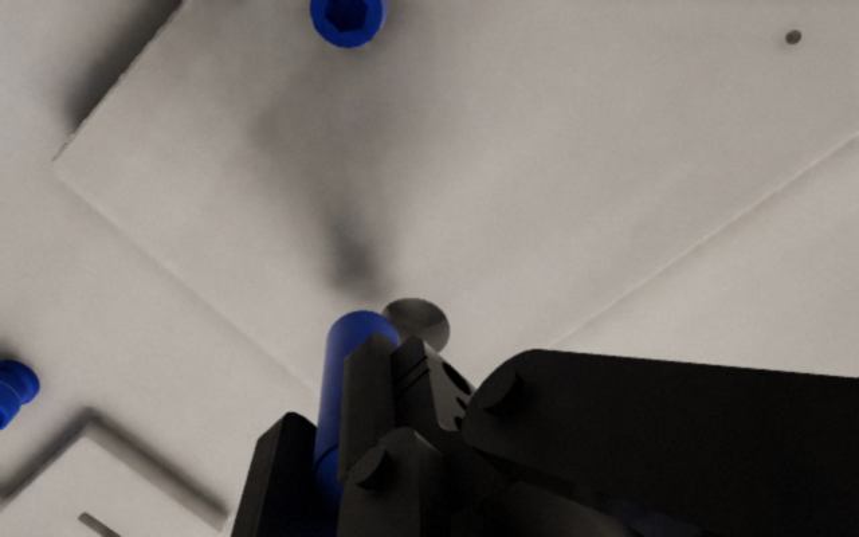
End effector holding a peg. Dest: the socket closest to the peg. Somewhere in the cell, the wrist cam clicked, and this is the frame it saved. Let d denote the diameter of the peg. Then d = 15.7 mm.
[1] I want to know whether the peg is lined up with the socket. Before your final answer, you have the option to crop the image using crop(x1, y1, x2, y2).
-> crop(290, 180, 550, 440)
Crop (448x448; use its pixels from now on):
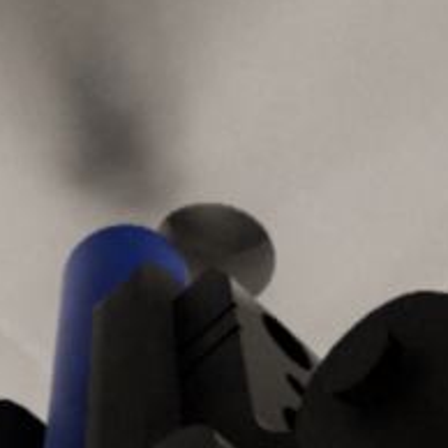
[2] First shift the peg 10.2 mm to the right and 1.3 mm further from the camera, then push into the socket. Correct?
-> Not yet. Tilt the peg's tail end 7 degrees to the left and 10 degrees further from the camera, pivoting on its leading end. Then make that move, and push it straight in.
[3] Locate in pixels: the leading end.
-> (125, 281)
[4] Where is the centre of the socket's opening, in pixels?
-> (211, 257)
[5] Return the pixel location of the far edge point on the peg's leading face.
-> (114, 336)
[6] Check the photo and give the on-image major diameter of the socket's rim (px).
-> 126 px
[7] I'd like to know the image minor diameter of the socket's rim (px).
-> 105 px
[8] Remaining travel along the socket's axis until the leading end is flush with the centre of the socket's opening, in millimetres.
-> 11.5 mm
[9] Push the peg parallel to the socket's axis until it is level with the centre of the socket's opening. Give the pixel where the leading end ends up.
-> (139, 232)
